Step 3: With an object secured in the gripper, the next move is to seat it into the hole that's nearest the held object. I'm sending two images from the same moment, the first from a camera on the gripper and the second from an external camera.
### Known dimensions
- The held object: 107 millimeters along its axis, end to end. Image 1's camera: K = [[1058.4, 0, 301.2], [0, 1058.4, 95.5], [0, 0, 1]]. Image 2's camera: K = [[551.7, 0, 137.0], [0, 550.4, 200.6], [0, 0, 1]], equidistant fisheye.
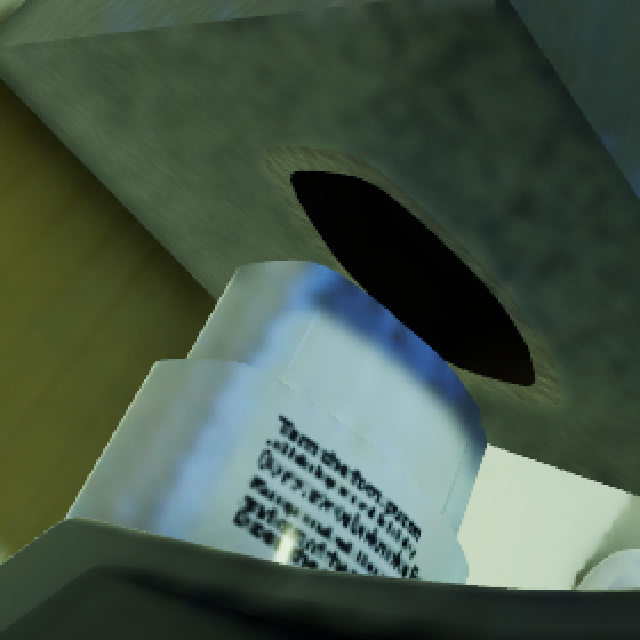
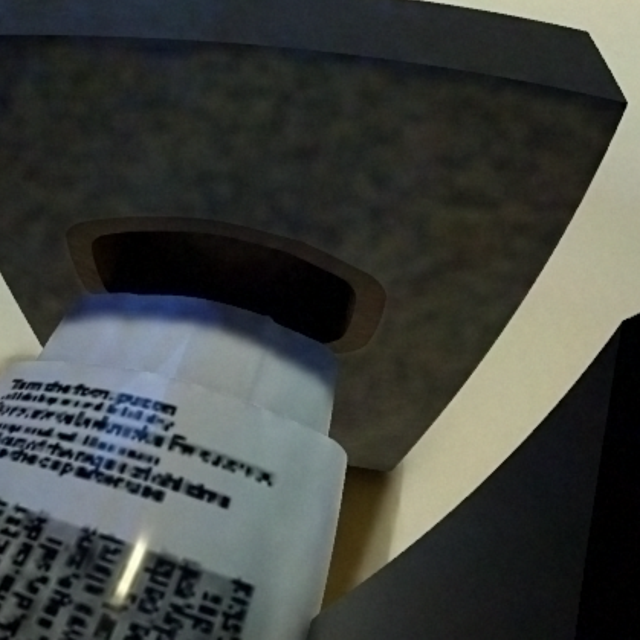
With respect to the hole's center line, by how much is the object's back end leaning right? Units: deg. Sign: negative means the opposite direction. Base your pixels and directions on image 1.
+8.8

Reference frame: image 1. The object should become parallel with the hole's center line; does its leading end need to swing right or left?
right

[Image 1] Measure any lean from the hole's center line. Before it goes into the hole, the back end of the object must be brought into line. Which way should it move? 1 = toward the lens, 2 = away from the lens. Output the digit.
2

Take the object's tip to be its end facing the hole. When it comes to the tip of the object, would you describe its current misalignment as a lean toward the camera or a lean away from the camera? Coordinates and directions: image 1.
Away
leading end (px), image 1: [364, 362]
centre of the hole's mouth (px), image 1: [414, 282]
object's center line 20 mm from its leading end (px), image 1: [299, 512]
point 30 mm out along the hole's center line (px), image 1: [282, 483]
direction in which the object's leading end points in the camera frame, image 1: [0.40, -0.70, 0.59]
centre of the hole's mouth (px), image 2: [219, 292]
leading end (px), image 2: [198, 360]
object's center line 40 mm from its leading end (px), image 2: [90, 621]
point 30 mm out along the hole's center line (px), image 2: [159, 472]
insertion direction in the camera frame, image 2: [0.33, -0.71, 0.62]
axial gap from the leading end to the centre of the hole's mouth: 12.4 mm
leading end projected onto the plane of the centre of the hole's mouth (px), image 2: [220, 292]
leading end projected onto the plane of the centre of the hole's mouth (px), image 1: [416, 283]
